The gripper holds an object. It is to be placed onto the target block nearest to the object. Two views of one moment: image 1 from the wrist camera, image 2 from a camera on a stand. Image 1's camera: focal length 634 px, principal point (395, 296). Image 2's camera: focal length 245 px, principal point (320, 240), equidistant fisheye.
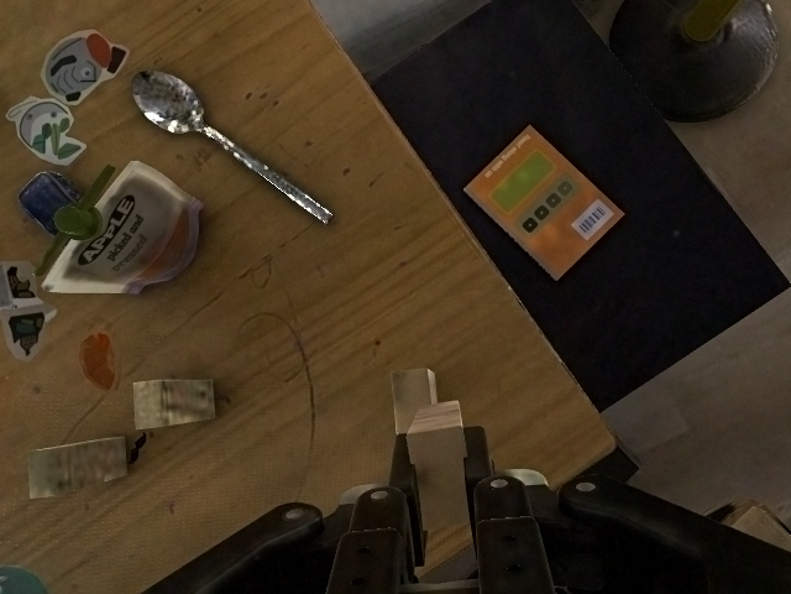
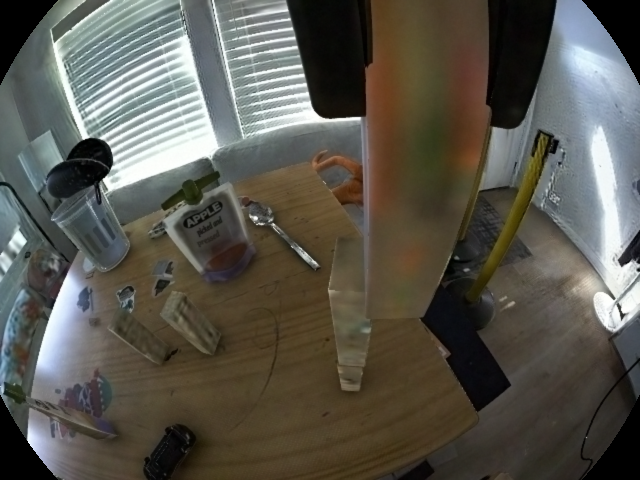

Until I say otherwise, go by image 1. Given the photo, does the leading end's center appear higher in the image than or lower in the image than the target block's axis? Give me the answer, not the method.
lower
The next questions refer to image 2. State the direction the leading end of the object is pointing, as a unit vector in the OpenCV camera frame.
[0.12, 0.70, 0.71]
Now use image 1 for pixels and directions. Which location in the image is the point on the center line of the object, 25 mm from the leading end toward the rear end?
(444, 446)
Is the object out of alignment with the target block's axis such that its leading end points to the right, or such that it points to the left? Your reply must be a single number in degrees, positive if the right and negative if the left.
-0.7
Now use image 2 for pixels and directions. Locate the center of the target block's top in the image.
(354, 261)
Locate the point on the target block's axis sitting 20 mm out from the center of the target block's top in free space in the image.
(352, 214)
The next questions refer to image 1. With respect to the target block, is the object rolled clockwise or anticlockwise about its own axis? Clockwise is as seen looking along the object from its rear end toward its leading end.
anticlockwise
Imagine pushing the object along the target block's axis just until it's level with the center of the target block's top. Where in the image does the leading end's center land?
(444, 433)
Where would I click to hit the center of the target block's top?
(412, 401)
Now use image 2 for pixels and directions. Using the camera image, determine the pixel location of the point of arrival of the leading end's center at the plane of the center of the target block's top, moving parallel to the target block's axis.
(388, 296)
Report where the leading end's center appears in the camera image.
(391, 278)
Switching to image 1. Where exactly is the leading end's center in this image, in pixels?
(444, 435)
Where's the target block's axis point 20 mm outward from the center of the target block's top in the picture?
(408, 403)
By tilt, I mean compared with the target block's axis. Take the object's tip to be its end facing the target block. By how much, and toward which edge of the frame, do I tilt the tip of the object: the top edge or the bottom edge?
2.2° toward the bottom edge
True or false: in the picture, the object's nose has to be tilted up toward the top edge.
False
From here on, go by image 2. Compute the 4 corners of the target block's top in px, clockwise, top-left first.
(336, 235), (376, 236), (376, 292), (327, 290)
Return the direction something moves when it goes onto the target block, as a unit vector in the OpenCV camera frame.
[0.12, 0.72, 0.68]
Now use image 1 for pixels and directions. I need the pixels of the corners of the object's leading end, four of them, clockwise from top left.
(419, 406), (458, 399), (469, 466), (430, 472)
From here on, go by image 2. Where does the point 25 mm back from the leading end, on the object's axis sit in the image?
(402, 206)
